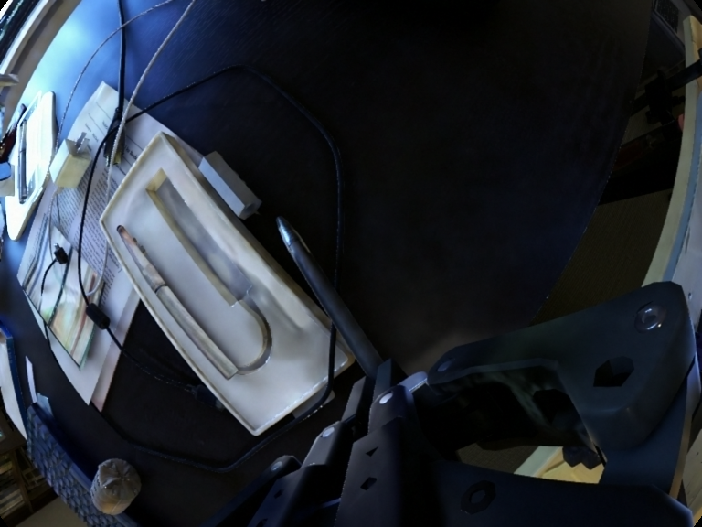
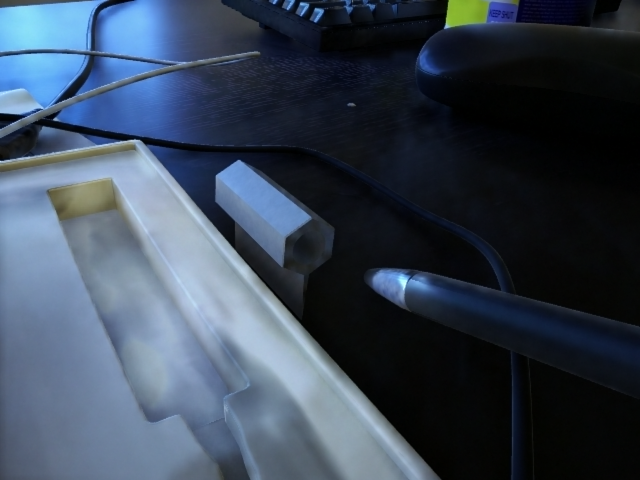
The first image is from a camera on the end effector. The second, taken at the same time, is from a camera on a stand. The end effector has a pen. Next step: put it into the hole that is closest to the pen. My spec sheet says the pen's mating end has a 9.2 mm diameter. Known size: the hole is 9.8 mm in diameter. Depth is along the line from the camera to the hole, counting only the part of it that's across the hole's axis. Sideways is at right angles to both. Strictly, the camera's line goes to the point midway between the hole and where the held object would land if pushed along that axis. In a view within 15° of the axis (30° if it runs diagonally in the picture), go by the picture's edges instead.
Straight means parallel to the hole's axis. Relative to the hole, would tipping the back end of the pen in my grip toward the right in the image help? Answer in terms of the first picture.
Yes

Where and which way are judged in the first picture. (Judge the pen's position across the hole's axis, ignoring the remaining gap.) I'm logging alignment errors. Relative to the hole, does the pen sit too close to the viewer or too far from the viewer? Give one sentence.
It sits too far from the viewer.

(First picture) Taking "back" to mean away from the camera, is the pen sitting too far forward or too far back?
too far back

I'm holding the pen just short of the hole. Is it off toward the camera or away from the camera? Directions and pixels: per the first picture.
It's off away from the camera.

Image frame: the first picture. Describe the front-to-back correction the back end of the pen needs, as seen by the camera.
Leaning away from the camera

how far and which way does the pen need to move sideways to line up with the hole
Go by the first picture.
8.5 mm left

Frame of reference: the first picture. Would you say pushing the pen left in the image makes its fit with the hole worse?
No
